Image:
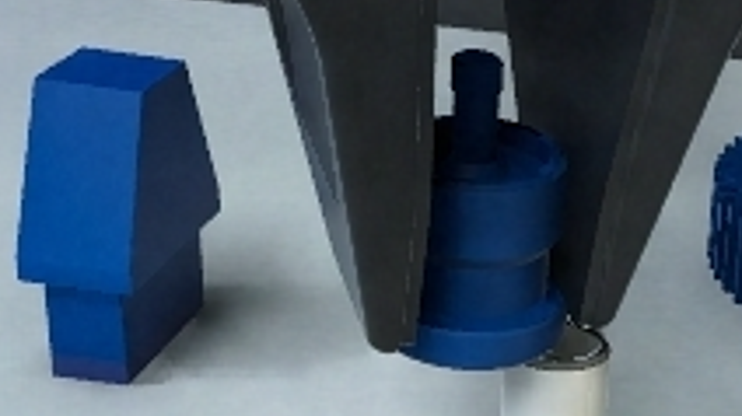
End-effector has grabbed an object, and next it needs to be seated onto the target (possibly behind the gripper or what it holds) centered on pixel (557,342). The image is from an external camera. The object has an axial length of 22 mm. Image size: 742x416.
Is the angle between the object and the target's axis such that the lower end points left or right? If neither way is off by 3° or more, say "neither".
neither
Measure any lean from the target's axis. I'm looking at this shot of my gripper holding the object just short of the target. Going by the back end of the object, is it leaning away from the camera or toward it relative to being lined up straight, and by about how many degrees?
Toward the camera, 3.9°
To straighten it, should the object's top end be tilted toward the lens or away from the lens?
Away from the lens, 3.9 degrees.
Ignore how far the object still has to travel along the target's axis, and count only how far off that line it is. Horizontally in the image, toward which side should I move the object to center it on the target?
The right.
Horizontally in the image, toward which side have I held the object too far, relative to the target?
The left.
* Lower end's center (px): (470, 326)
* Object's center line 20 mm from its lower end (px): (476, 84)
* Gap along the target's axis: 1 mm
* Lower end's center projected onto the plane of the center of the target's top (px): (470, 339)
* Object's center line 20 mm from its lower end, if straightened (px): (473, 77)
